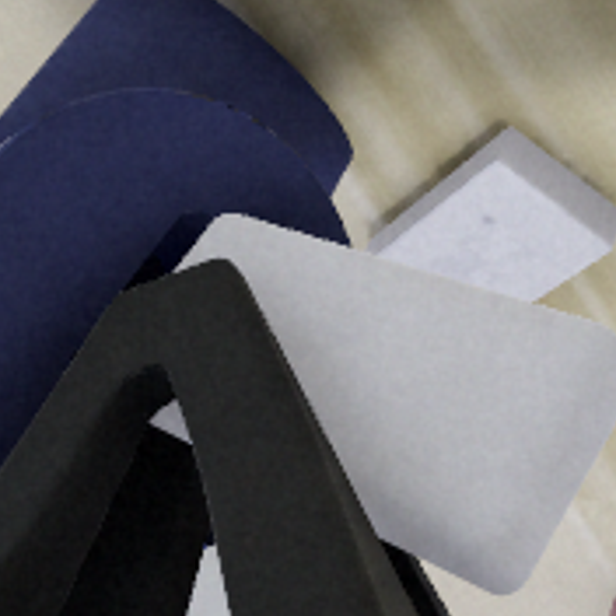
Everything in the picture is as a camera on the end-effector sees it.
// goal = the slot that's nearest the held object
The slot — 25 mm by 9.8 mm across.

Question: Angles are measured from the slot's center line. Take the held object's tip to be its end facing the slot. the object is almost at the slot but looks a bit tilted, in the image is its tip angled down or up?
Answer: its tip is angled up.
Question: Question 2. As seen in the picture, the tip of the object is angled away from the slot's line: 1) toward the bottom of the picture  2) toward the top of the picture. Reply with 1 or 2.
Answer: 2
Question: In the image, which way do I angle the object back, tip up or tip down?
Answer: Tip down
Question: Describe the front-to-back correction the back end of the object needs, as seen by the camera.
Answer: Leaning toward the camera
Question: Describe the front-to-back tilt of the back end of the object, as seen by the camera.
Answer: Leaning away from the camera
